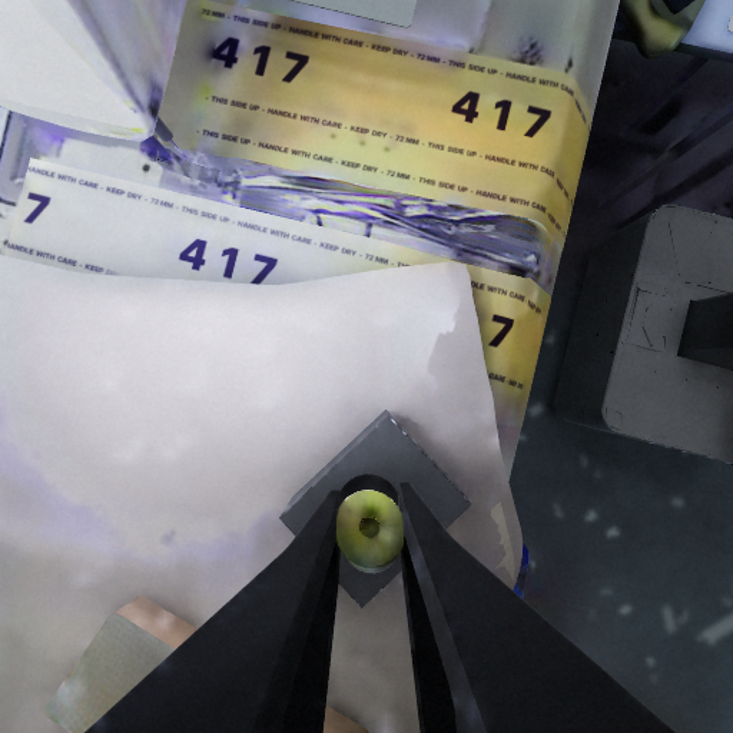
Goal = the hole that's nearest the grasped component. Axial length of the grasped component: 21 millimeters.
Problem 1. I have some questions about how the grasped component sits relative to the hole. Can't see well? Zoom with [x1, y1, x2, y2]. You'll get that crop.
[280, 440, 480, 640]
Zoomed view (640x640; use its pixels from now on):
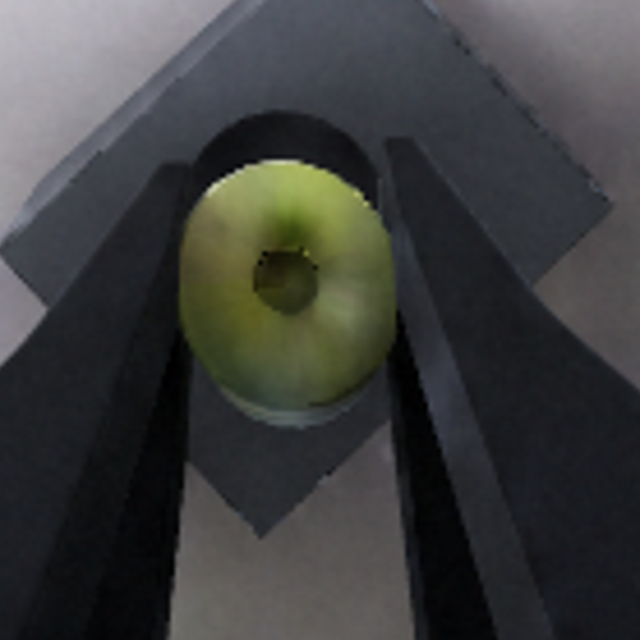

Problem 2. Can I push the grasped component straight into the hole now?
No. Swing the grasped component's tail end 34° away from the camera, pivoting on its leading end. Then guide it straight in.
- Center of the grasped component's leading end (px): (288, 313)
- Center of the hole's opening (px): (285, 216)
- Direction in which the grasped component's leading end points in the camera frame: [0.02, 0.59, 0.81]
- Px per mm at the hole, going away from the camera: 8.1
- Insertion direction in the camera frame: [0.01, 0.02, 1.00]
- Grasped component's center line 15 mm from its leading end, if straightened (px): (288, 395)
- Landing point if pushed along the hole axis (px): (288, 214)
